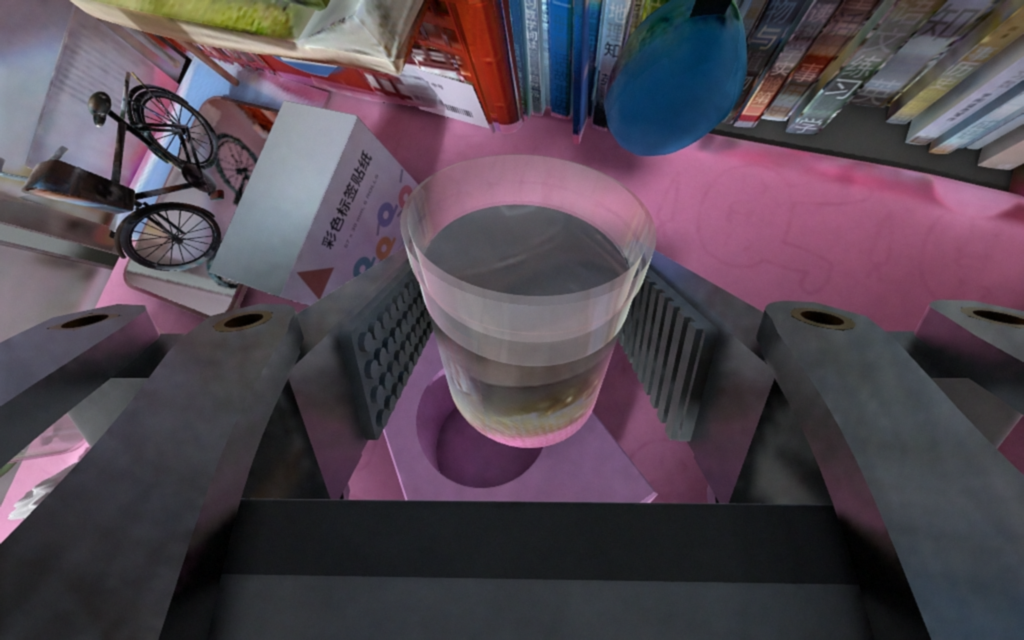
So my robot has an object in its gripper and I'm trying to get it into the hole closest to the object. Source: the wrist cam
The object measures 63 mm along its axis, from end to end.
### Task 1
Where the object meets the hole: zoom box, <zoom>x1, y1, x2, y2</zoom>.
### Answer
<zoom>330, 170, 730, 570</zoom>
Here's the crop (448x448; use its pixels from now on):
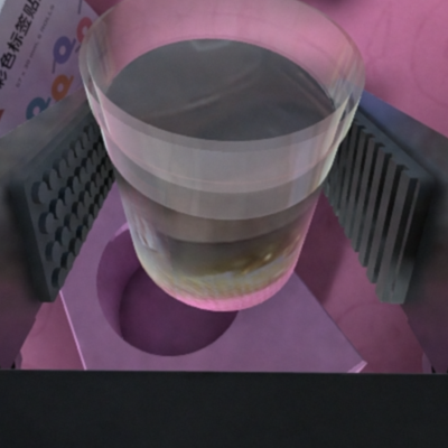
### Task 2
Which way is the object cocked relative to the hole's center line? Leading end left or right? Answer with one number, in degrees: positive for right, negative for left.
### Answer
-3
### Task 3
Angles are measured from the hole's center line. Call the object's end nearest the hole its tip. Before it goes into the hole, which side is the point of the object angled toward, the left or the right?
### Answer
It's angled toward the left.
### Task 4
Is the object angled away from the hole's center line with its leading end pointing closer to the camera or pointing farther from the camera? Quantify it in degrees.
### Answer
closer, 1°
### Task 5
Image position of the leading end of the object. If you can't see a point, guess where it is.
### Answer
(214, 226)
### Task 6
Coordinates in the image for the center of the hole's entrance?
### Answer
(170, 271)
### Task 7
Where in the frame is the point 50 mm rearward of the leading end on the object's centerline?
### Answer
(216, 97)
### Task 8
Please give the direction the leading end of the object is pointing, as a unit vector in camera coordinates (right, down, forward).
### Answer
[0.01, 0.66, 0.75]
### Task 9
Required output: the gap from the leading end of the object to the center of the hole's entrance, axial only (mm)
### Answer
26.1 mm
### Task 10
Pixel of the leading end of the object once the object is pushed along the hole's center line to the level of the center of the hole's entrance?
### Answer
(217, 264)
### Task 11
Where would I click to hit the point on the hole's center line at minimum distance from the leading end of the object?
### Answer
(159, 234)
